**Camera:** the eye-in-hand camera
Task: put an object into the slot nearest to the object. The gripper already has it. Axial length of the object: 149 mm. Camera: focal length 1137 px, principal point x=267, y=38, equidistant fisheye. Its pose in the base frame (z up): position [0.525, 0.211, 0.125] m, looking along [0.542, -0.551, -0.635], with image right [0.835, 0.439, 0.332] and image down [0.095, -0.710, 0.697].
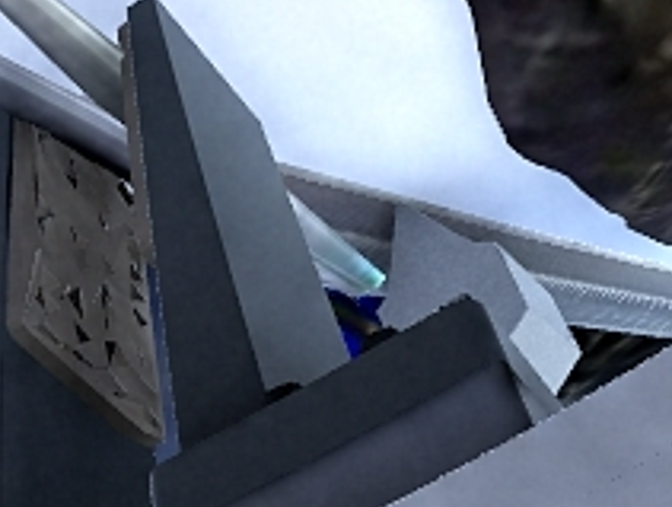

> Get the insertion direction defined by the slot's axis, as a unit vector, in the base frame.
[0.85, -0.52, 0.00]
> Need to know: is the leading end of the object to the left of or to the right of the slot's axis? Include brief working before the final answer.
Leading end at x=369, y=287, slot at x=450, y=309
Gap along the axis ≈ 24.3 mm
Pushed straight in, it lands at x=416, y=318
Its miss has a component of 34.7 px left
Scale that way ≈ 4.47 px/mm
Offset = 34.7 / 4.47 = 7.8 mm
Answer: Left
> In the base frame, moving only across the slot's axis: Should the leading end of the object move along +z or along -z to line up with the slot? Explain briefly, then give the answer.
Move right ≈ 7.8 mm, along [0.48, 0.79, 0.38]
Move toward the bottom of the picture ≈ -0.6 mm, along [-0.20, -0.32, 0.93]
z: 7.8 × 0.38 + -0.6 × 0.93 = 2.4 mm
Answer: +z
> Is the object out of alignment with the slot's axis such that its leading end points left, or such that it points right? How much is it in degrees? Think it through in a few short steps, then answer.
Leading end at x=369, y=287
50 mm back along its center line: x=251, y=209
If it were straight, that would be at x=240, y=200
The difference has a component of 11.6 px right
At about 5.62 px/mm, that's 11.6 / 5.62 = 2.1 mm
Its tail end leans asin(2.1 / 50) = 2° that way, so its leading end points left
Answer: Left, 2°
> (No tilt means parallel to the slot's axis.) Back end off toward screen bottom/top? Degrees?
Toward screen bottom, 2°
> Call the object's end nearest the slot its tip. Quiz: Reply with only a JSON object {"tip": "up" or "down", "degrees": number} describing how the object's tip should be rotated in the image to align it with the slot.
{"tip": "down", "degrees": 2}
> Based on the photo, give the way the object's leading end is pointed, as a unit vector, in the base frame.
[0.84, -0.54, -0.05]
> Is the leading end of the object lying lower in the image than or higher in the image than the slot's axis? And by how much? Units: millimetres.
Lower, 0.6 mm
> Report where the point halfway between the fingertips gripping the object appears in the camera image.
x=127, y=116
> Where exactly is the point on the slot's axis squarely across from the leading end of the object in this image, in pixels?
x=406, y=278
